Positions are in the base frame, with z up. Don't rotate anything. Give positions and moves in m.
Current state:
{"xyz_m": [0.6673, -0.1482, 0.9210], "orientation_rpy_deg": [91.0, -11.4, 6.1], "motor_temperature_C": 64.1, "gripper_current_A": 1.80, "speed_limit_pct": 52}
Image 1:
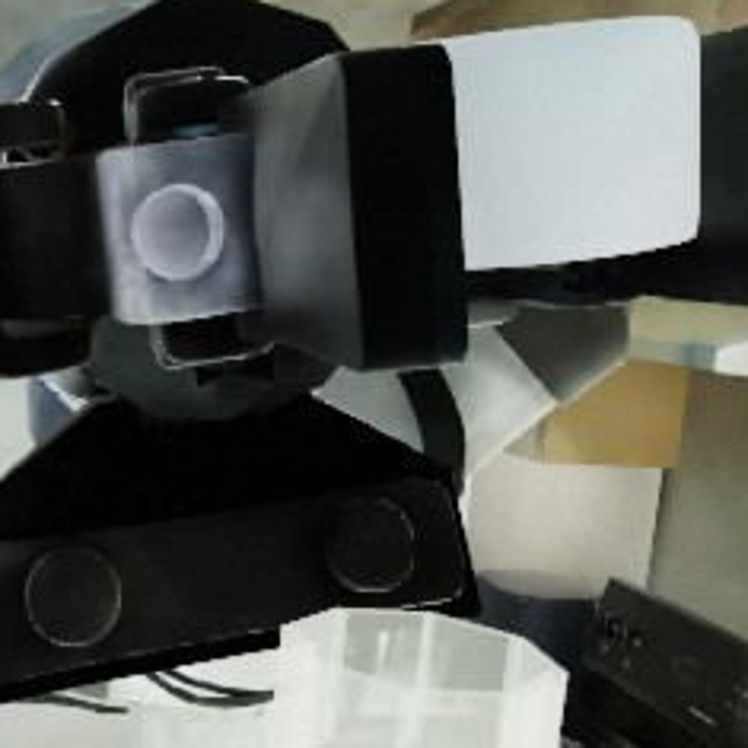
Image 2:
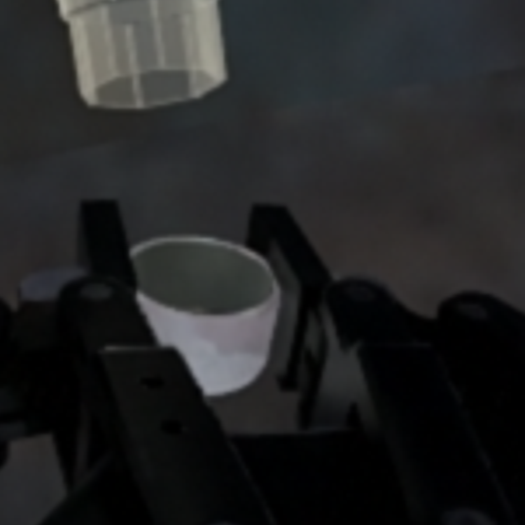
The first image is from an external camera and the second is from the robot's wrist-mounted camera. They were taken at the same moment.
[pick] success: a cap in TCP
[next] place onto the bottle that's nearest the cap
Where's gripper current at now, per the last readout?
1.80 A

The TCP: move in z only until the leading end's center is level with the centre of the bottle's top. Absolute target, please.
[0.6673, -0.1482, 0.8851]

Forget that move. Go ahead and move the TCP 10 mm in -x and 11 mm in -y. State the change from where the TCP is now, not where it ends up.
[-0.0100, -0.0110, 0.0000]
